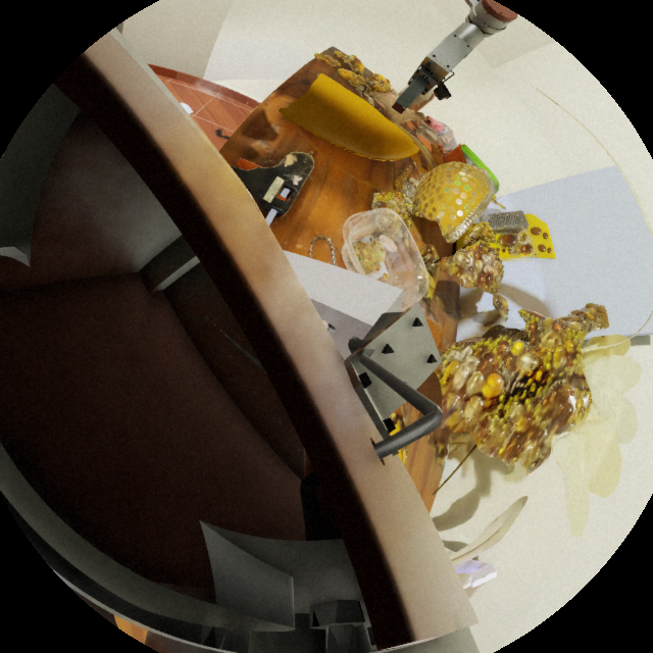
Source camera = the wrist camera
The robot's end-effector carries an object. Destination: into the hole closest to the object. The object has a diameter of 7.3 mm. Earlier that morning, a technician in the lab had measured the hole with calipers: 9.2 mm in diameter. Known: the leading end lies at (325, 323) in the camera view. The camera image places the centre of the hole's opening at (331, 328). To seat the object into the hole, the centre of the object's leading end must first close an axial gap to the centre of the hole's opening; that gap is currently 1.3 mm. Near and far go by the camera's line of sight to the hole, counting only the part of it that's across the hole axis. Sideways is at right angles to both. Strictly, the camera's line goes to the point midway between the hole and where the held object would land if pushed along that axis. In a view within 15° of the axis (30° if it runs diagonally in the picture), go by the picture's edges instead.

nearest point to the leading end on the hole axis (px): (330, 329)

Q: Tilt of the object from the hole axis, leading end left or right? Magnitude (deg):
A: Unclear from this view: probably between 0° and 28° right. I'd look again from closer, or from another side.
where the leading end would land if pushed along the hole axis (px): (326, 322)

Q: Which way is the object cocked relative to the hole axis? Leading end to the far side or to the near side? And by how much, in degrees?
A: Can't tell exactly from this view: probably between 12° to the near side and 16° to the far side. I'd look again from closer, or from another side.
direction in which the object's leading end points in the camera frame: [0.71, -0.53, 0.46]

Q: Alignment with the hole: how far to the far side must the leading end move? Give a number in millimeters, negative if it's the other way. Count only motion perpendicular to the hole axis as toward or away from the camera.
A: 1.3
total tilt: 9°
